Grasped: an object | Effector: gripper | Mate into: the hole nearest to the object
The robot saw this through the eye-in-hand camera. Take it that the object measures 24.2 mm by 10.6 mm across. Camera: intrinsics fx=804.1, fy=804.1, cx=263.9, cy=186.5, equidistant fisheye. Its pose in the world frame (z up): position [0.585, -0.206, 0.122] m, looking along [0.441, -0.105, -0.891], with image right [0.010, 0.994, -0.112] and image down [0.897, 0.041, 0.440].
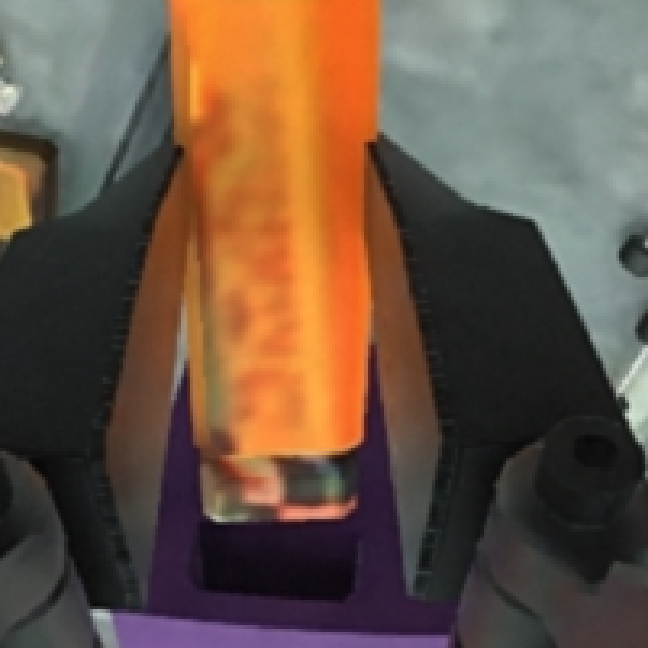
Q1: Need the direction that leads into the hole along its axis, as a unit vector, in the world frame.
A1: [1.00, 0.00, 0.00]

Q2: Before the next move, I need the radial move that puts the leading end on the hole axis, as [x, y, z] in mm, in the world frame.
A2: [0.0, -0.7, 0.5]

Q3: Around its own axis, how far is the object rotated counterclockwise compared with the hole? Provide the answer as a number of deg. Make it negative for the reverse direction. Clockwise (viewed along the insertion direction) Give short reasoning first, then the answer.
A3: Across its leading end, its midline runs from (208, 507) to (348, 503)
Matched to the hole, that would run from (209, 501) to (349, 509)
So it's rolled about 8° counterclockwise
So: 8

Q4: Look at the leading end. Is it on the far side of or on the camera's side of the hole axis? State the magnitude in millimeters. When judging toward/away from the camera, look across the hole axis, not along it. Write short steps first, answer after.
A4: Leading end at (278, 506), hole at (274, 561)
Gap along the axis ≈ 14.3 mm
Pushed straight in, it lands at (278, 559)
Its miss has a component of 1.9 px away from the camera
Scale that way ≈ 4.56 px/mm
Offset = 1.9 / 4.56 = 0.4 mm
So: far side, 0.4 mm

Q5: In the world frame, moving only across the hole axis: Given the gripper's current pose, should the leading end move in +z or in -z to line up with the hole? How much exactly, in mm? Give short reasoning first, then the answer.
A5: Move right ≈ -0.7 mm, along [0.00, 0.99, -0.10]
Move away from the camera ≈ -0.4 mm, along [0.00, -0.10, -0.99]
z: -0.7 × -0.1 + -0.4 × -0.99 = 0.5 mm
So: +z, 0.5 mm

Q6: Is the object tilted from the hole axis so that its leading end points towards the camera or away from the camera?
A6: towards

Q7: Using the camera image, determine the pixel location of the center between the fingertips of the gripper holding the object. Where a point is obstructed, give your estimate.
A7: (275, 147)

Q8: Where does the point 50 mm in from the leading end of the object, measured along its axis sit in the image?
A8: (276, 212)

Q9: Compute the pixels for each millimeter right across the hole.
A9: 5.9

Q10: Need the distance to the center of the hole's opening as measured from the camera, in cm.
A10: 14.0 cm
